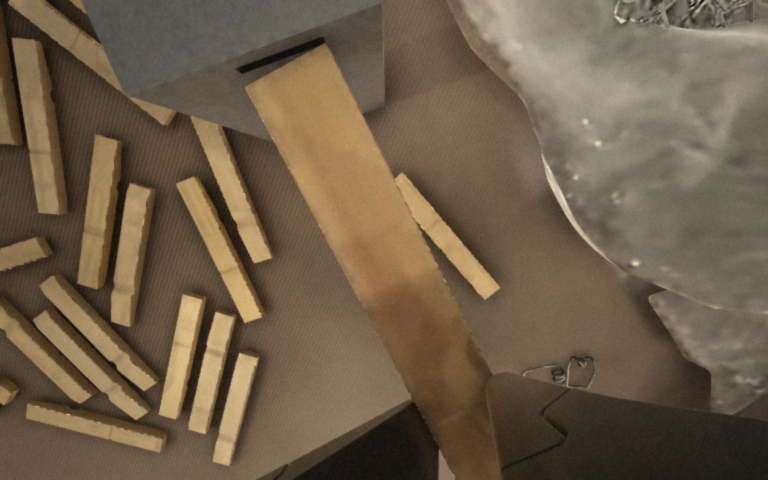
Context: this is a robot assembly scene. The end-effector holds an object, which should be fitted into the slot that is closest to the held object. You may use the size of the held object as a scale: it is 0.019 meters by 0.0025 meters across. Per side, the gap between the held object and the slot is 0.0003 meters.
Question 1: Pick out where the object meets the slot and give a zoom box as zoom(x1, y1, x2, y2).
zoom(120, 0, 530, 410)
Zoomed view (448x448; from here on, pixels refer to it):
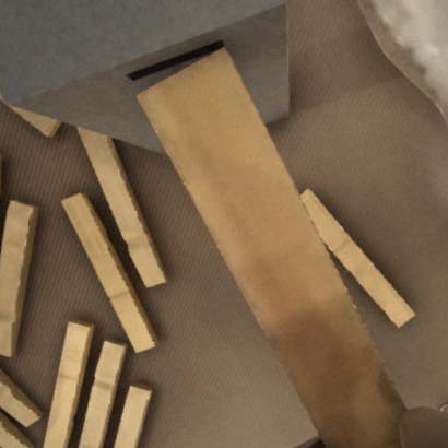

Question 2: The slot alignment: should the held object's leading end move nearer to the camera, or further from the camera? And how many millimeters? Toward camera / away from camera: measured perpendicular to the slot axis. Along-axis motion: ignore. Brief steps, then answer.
Leading end at [182, 73], slot at [176, 60]
Gap along the axis ≈ 3.1 mm
Pushed straight in, it lands at [176, 56]
Its miss has a component of 4.3 px nearer to the camera
Scale that way ≈ 2.62 px/mm
Offset = 4.3 / 2.62 = 1.6 mm
=> further, 1.6 mm

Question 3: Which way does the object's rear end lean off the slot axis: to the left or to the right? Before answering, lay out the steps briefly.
Leading end at [182, 73]
50 mm back along its center line: [302, 304]
If it were straight, that would be at [266, 313]
The difference has a component of 34.9 px to the right
At about 4.72 px/mm, that's 34.9 / 4.72 = 7.4 mm
Its rear end leans asin(7.4 / 50) = 9° that way, so its leading end points to the left
=> right

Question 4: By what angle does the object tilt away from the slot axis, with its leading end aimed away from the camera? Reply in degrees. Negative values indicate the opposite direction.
+6

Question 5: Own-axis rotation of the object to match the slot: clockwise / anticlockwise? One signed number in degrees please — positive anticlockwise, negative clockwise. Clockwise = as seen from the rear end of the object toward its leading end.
+3

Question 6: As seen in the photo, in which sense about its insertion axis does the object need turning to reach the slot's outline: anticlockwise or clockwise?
anticlockwise

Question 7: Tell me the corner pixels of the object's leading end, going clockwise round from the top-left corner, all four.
[135, 95], [225, 45], [228, 53], [141, 100]

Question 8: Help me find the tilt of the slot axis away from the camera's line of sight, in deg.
66°

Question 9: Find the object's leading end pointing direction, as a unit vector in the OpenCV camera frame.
[-0.46, -0.88, -0.11]
